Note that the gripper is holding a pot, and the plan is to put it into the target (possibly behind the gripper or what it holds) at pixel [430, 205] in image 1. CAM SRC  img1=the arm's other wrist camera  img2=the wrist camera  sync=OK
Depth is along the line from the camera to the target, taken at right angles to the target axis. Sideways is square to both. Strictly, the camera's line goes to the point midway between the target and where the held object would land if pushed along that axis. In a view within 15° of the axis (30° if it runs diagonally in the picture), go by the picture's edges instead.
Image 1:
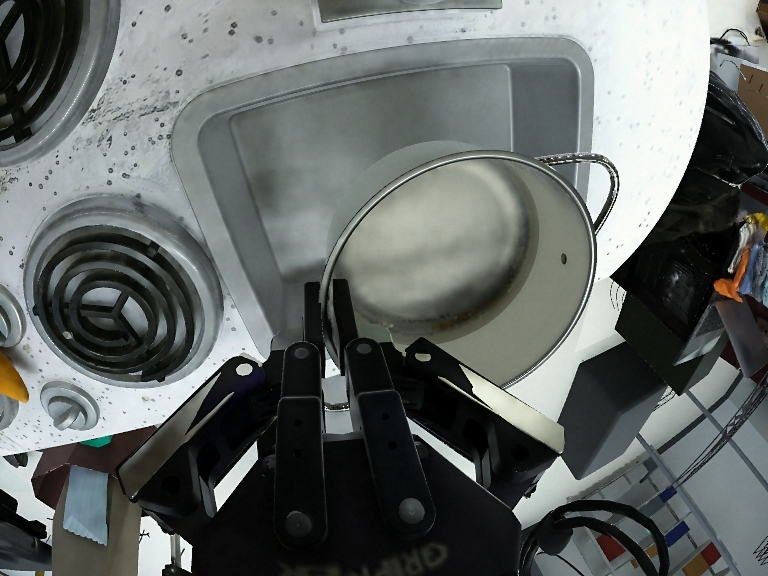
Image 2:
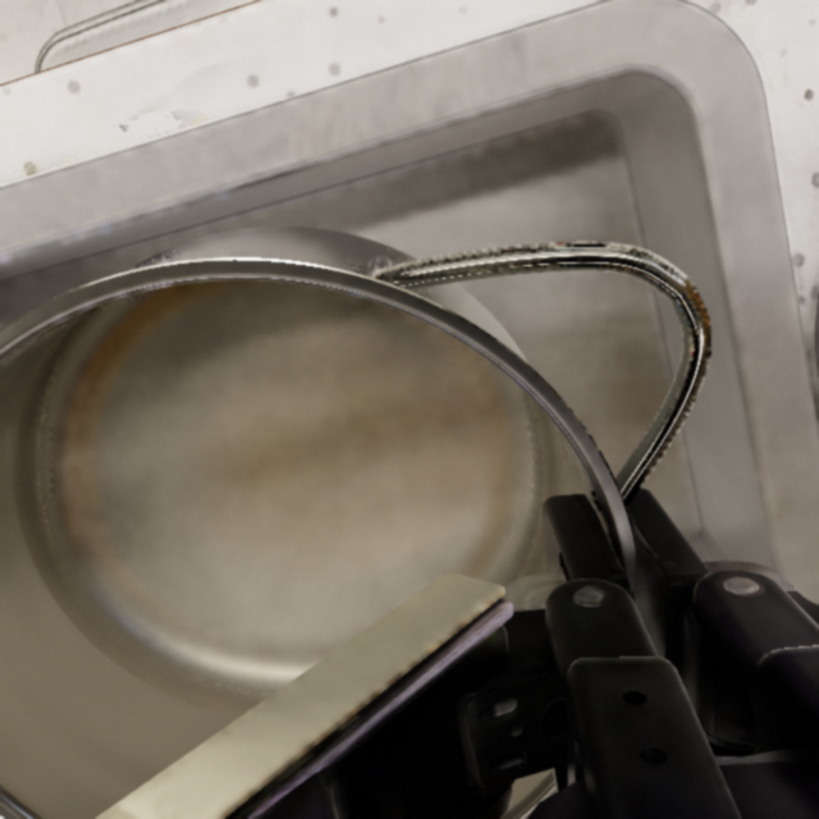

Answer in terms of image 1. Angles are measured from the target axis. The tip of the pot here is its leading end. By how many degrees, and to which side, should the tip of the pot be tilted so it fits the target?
2° to the left
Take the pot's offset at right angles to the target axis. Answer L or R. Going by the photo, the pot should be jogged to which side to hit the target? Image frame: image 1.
R
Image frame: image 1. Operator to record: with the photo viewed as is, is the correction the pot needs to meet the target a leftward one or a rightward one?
Rightward
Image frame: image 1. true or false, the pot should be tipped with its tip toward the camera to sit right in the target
true
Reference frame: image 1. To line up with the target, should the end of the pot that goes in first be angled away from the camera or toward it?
toward
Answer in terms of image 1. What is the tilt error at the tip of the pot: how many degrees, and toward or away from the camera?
7° away from the camera
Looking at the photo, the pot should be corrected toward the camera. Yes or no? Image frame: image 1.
Yes
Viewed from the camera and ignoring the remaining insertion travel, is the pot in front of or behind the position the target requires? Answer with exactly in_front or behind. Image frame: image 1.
behind
